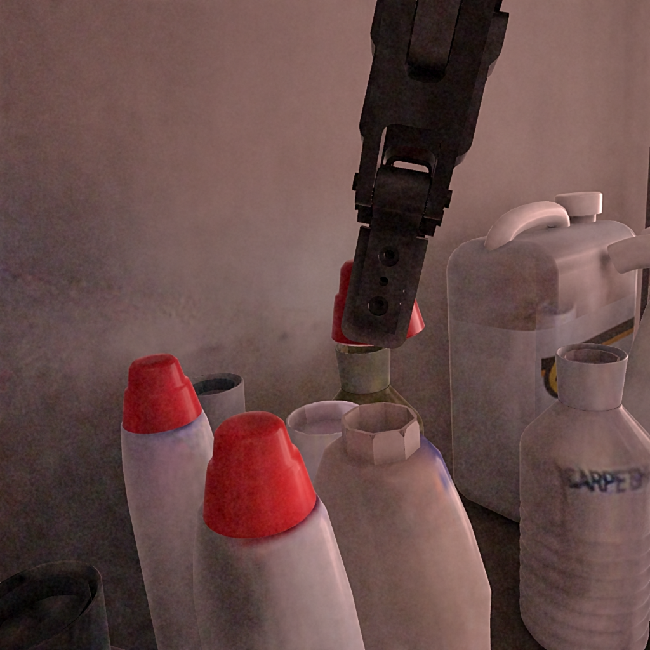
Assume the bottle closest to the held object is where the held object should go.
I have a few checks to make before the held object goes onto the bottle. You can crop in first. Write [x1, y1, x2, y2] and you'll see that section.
[290, 270, 480, 460]
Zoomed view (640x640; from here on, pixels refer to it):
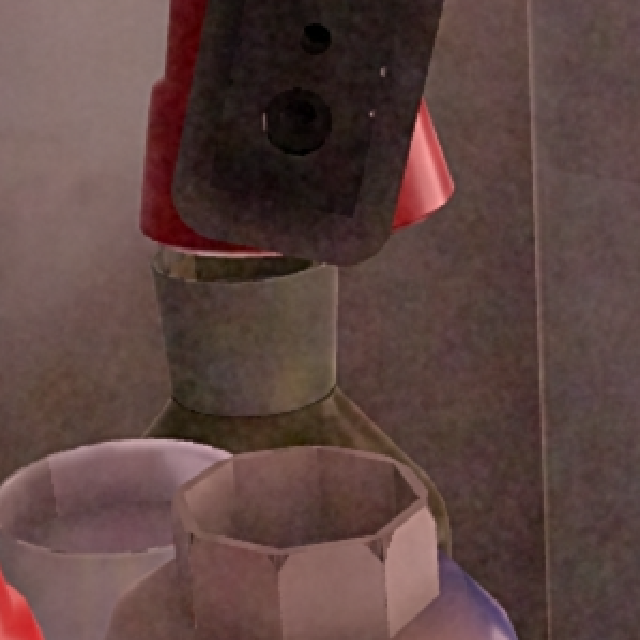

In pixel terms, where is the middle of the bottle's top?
[299, 495]

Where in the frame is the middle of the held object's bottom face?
[295, 212]

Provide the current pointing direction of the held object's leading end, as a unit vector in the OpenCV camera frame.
[0.14, 0.96, 0.23]

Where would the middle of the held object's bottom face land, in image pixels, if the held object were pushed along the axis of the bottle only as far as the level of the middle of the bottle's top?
[311, 445]

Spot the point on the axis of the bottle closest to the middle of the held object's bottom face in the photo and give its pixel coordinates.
[282, 248]

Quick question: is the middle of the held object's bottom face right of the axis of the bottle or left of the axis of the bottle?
Right

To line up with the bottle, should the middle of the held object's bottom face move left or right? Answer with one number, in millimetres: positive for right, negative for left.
-2

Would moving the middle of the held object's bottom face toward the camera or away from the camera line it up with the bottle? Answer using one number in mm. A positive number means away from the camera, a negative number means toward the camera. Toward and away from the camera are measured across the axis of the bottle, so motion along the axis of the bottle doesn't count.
-13

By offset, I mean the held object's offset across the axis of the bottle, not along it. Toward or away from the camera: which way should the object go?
Toward the camera

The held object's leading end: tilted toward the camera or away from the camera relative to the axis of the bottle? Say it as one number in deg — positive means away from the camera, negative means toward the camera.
-1

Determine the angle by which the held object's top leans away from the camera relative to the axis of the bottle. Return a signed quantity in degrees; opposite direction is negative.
1

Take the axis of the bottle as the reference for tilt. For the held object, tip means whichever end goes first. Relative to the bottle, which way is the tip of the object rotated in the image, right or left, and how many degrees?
Right, 3 degrees
